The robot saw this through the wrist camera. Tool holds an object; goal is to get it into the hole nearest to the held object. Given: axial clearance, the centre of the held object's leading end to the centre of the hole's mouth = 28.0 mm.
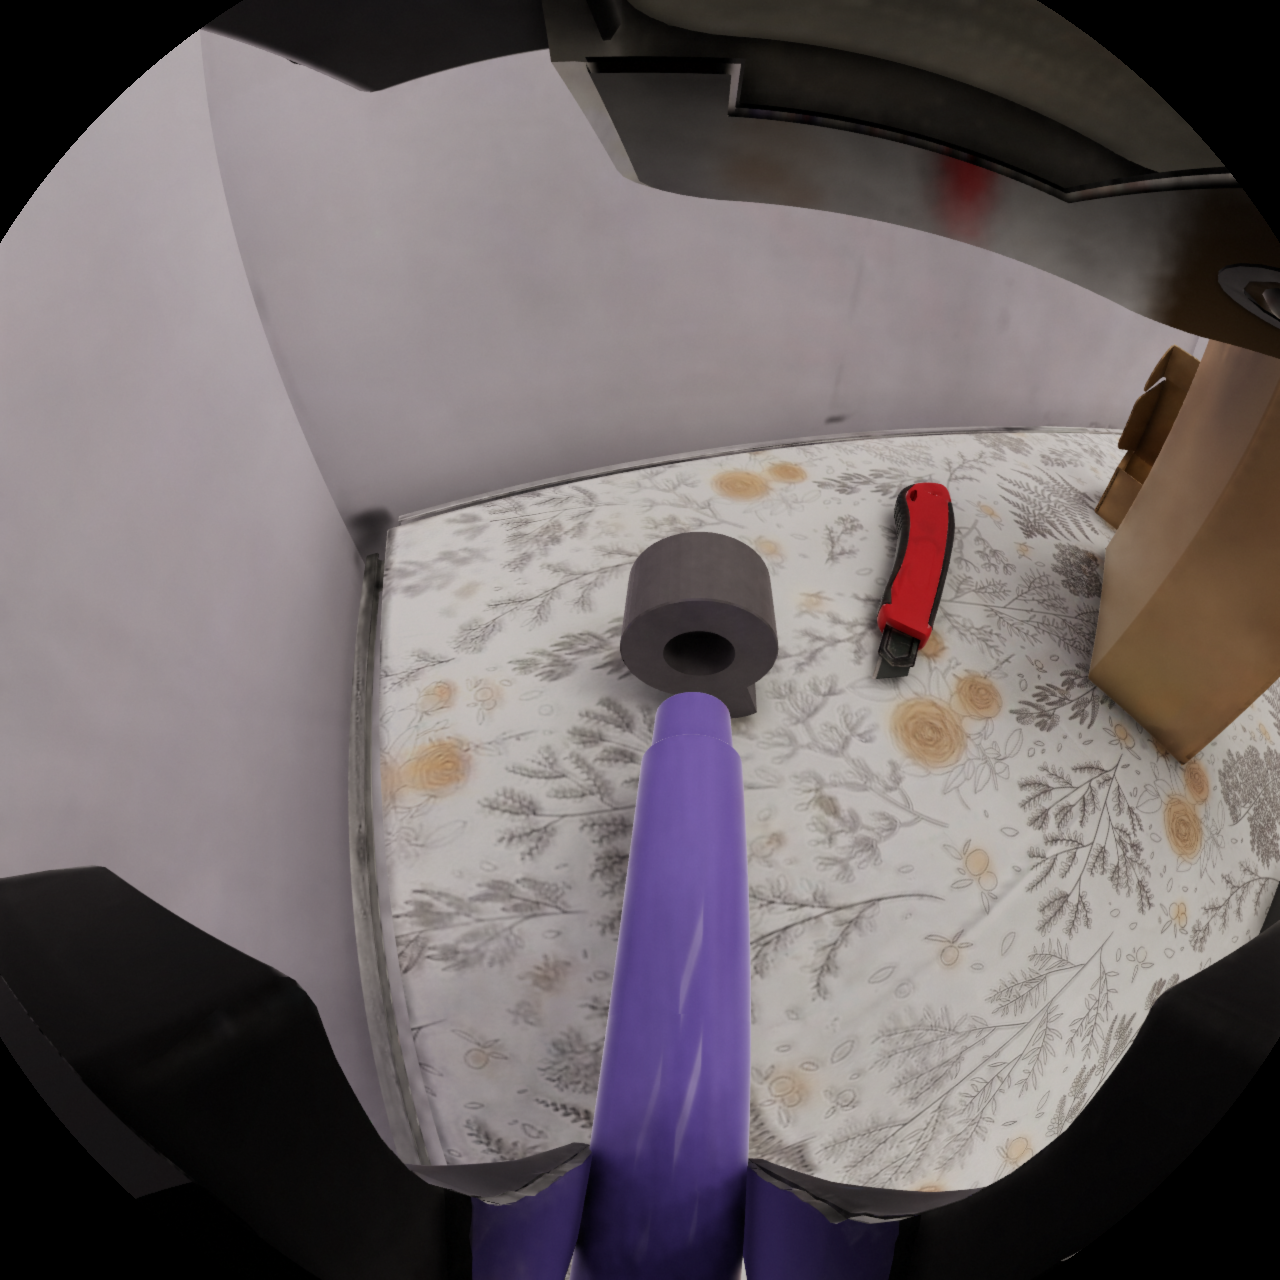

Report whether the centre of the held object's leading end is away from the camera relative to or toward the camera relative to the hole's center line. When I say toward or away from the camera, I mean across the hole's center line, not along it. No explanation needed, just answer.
Toward

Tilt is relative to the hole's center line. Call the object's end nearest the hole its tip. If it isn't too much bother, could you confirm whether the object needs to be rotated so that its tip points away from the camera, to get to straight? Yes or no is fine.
No

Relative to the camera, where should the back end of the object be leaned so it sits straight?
Away from the camera

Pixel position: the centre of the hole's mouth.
(699, 654)

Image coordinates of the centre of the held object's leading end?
(692, 716)

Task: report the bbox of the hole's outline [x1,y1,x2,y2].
[663, 631, 735, 675]

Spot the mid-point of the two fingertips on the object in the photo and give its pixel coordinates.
(669, 1150)

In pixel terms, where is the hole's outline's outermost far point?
(698, 675)

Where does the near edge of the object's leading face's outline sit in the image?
(693, 689)

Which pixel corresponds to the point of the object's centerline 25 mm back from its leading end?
(691, 777)

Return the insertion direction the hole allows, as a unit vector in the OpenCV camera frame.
[0.08, -0.77, 0.63]

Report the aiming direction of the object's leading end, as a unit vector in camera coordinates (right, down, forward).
[0.09, -0.64, 0.76]

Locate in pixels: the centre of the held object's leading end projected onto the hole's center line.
(698, 720)

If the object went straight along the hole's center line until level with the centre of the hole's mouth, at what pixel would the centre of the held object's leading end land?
(694, 649)
